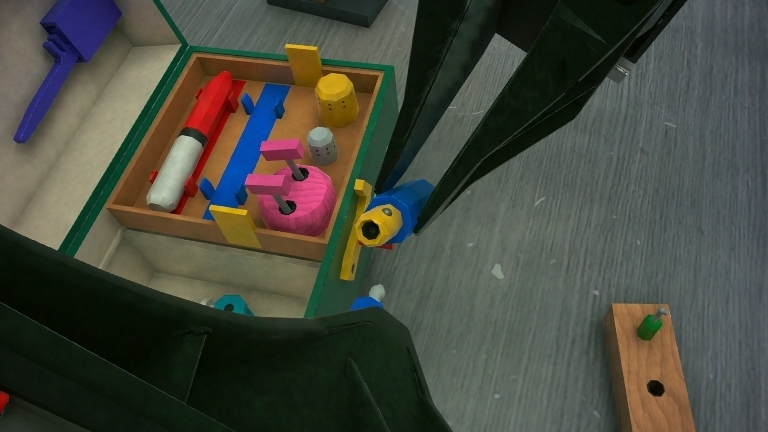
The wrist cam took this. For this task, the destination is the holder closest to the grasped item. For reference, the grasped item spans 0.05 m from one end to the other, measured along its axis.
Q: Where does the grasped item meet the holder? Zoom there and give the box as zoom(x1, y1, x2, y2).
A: zoom(320, 160, 480, 320)
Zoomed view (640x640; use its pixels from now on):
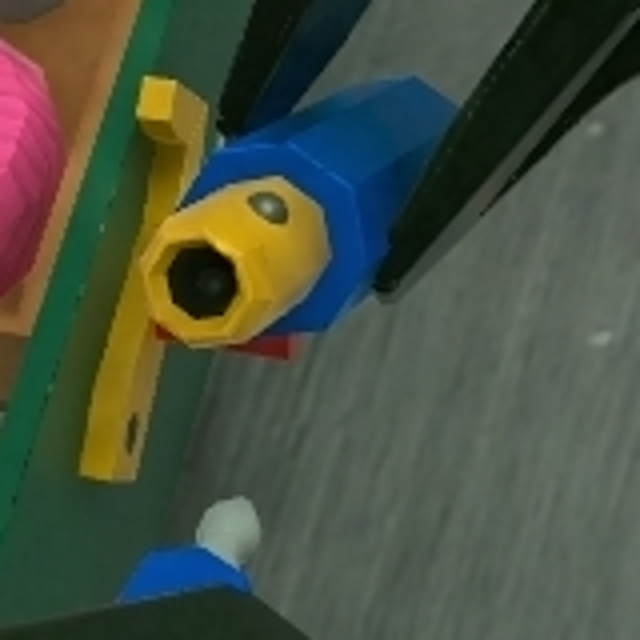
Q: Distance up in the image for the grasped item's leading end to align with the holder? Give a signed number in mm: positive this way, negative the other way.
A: +12.3
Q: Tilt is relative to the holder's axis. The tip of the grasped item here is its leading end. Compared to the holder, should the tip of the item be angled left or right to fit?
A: Right.
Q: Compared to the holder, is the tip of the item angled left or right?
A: Left.
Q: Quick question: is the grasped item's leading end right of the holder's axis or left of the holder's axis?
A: right
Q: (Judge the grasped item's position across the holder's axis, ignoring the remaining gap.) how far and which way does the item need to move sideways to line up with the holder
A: 9.1 mm left
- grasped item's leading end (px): [242, 507]
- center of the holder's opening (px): [195, 285]
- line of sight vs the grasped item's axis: 26.5 degrees
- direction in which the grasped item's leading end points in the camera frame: [0.20, -0.29, 0.94]
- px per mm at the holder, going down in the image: 12.1
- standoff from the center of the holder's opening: 15.0 mm
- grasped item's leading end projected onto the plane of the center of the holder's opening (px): [303, 443]
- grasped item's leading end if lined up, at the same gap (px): [126, 336]
